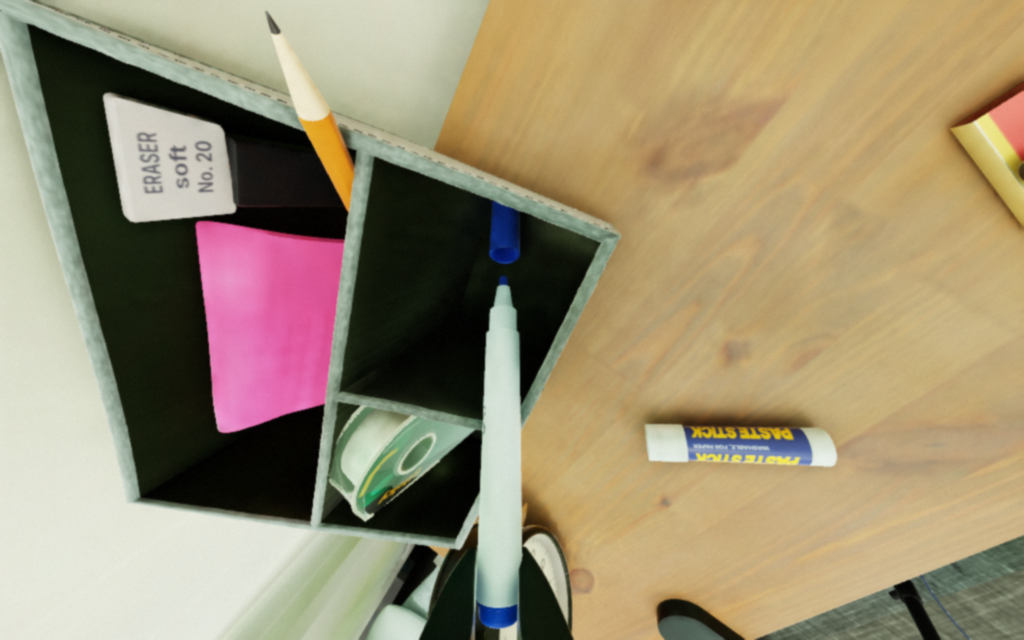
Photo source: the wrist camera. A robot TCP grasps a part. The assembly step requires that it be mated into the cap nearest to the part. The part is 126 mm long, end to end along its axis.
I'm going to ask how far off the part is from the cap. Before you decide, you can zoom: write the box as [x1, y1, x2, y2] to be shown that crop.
[450, 210, 580, 340]
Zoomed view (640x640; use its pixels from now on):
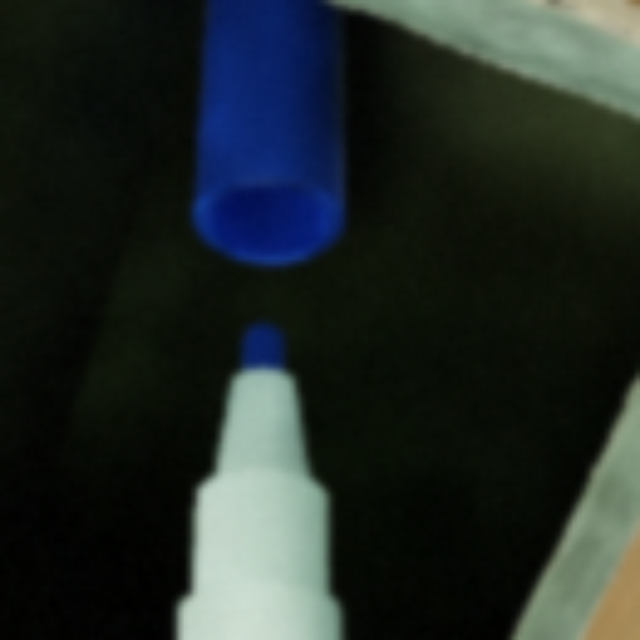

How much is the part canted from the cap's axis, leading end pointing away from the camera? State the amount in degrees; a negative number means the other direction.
1

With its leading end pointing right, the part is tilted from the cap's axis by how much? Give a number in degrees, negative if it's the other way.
0
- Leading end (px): [264, 330]
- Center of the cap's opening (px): [269, 223]
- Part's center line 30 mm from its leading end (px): [259, 620]
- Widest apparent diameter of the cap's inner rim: 121 px
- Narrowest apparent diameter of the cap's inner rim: 70 px
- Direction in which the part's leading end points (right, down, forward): [0.00, -0.91, 0.40]
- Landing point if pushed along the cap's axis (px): [266, 221]
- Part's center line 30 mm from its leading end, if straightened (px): [256, 622]
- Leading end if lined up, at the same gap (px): [266, 331]
